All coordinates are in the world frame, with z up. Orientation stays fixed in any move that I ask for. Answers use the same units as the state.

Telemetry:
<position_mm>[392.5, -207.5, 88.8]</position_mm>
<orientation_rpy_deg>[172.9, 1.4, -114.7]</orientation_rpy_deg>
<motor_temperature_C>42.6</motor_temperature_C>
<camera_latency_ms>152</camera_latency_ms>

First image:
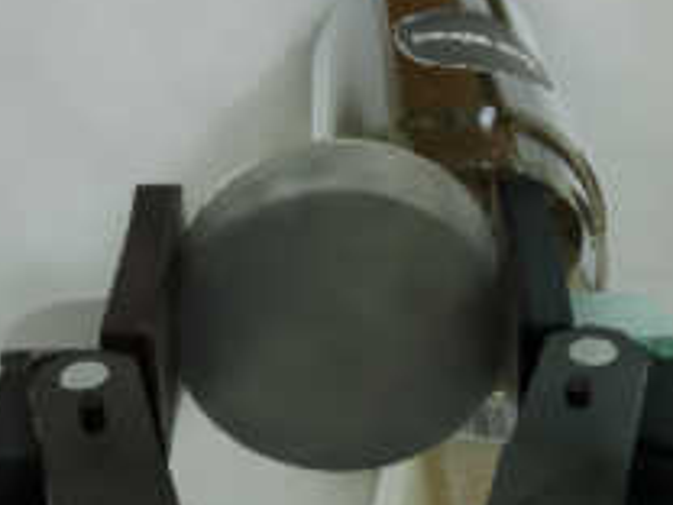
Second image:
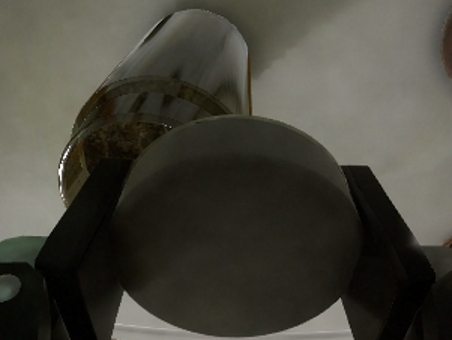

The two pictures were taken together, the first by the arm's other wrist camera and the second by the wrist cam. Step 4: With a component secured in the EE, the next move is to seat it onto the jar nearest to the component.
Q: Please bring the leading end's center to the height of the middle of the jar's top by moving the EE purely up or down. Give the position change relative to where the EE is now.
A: [0.0, 0.0, -2.5]
